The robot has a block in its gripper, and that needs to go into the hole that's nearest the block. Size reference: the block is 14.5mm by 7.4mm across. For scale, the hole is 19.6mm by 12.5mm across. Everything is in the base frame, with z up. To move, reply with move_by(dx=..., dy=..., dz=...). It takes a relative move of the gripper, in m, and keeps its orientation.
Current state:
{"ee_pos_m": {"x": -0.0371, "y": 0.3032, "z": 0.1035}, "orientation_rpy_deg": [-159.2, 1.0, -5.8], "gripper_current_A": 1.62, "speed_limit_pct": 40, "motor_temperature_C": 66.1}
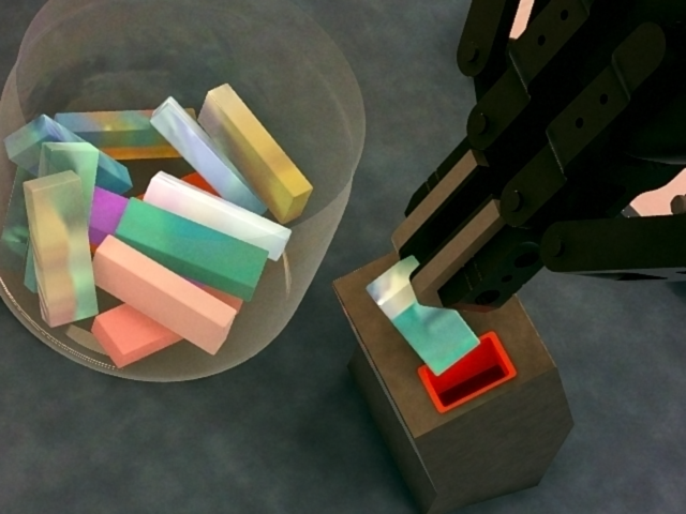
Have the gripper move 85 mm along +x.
move_by(dx=0.0850, dy=0.0000, dz=0.0000)
